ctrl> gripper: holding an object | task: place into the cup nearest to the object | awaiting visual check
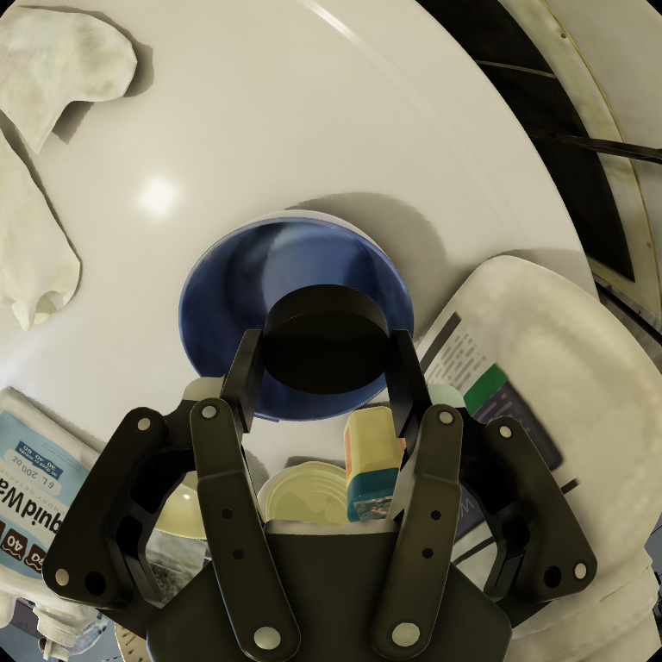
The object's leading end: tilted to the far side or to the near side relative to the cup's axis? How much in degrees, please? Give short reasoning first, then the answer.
If it were straight, the object would be seen about 31° from end-on
It's seen about 46° from end-on
Its tail end leans 46 - 31 = 15° to the far side, so its leading end points to the near side
So: near side, 15 degrees

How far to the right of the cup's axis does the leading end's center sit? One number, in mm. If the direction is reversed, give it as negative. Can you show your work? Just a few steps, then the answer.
Leading end at (325, 332), cup at (293, 339)
Gap along the axis ≈ 6.3 mm
Pushed straight in, it lands at (325, 324)
Its miss has a component of 31.7 px right
Scale that way ≈ 2.35 px/mm
Offset = 31.7 / 2.35 = 13.5 mm
So: 13.5

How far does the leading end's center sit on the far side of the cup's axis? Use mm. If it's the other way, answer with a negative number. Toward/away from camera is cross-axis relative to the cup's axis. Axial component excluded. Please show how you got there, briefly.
Leading end at (325, 332), cup at (293, 339)
Gap along the axis ≈ 6.3 mm
Pushed straight in, it lands at (325, 324)
Its miss has a component of 16.9 px to the near side
Scale that way ≈ 2.01 px/mm
Offset = 16.9 / 2.01 = 8.4 mm
So: -8.4

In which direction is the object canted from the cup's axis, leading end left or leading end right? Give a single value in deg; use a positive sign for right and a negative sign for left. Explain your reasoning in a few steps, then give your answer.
Leading end at (325, 332)
10 mm back along its center line: (326, 351)
If it were straight, that would be at (326, 346)
The difference has a component of 0.5 px right
At about 2.65 px/mm, that's 0.5 / 2.65 = 0.2 mm
Its tail end leans asin(0.2 / 10) = 1° that way, so its leading end points left
So: -1

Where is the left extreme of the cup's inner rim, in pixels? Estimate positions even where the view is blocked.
(182, 331)

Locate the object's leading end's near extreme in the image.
(332, 283)

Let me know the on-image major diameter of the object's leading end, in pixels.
121 px

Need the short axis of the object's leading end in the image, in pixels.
85 px

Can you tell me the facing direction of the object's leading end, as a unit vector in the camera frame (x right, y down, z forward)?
[-0.02, -0.72, 0.70]
